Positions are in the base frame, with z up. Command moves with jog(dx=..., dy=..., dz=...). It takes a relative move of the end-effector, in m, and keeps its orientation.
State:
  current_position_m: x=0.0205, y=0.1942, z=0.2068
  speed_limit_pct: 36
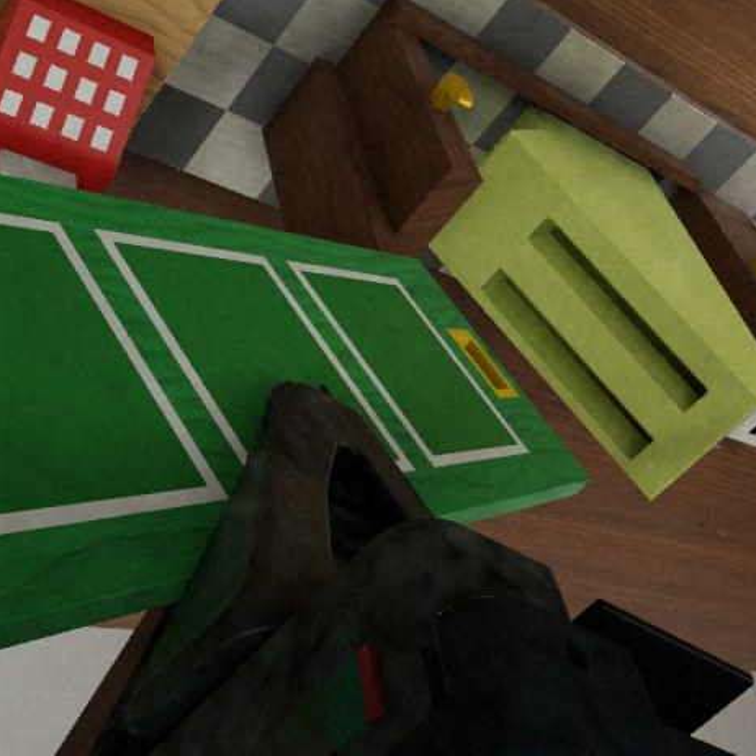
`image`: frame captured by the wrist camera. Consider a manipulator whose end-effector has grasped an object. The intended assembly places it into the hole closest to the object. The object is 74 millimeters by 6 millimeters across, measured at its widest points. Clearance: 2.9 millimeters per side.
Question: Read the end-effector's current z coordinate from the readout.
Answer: 0.2068 m
